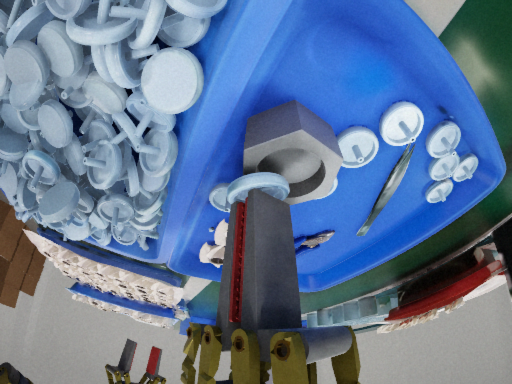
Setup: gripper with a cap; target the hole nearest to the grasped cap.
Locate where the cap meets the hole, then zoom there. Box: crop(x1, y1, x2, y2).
crop(130, 30, 380, 280)
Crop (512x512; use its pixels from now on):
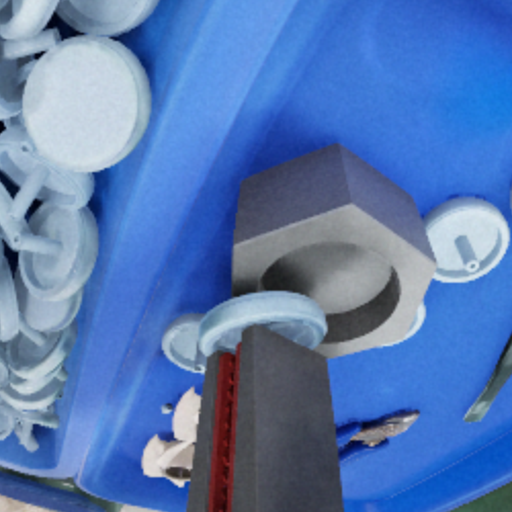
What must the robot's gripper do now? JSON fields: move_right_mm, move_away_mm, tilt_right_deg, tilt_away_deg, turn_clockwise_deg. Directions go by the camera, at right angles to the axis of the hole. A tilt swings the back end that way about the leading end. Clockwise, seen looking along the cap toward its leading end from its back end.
{"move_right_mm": 17.7, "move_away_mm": -1.7, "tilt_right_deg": -8, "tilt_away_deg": -17, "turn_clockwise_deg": 0}
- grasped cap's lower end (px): [260, 320]
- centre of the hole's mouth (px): [329, 298]
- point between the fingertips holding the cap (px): [266, 368]
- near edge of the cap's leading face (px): [258, 291]
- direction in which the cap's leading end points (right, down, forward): [-0.13, -0.91, 0.39]
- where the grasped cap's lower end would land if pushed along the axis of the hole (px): [261, 304]
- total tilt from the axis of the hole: 19.2°
